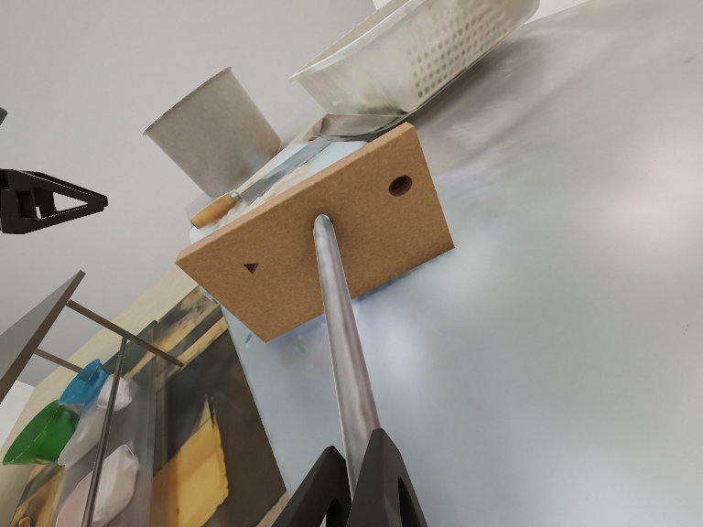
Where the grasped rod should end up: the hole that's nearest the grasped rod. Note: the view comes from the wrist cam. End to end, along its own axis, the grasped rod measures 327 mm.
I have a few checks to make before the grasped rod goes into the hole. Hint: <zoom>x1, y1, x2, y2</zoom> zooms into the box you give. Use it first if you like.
<zoom>280, 160, 380, 260</zoom>
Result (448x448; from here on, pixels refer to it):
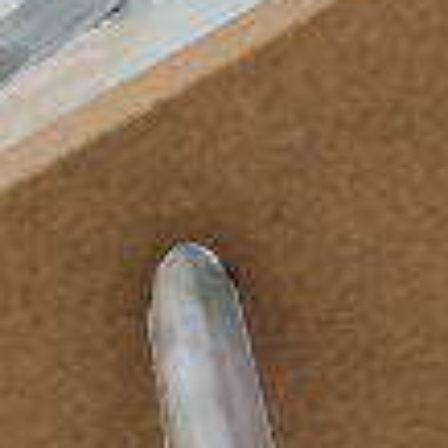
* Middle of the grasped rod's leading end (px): [183, 255]
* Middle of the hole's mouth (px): [194, 306]
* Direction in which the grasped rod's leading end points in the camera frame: [-0.19, -0.69, 0.69]
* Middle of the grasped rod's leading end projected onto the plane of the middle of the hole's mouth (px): [181, 249]

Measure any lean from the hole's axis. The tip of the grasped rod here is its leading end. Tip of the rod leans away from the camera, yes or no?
No

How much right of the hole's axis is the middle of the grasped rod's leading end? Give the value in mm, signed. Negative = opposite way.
-0.1

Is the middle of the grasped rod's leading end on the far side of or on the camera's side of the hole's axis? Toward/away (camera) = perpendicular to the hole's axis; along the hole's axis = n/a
Camera's side

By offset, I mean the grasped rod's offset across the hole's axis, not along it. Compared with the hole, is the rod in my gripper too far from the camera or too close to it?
It's too close to the camera.
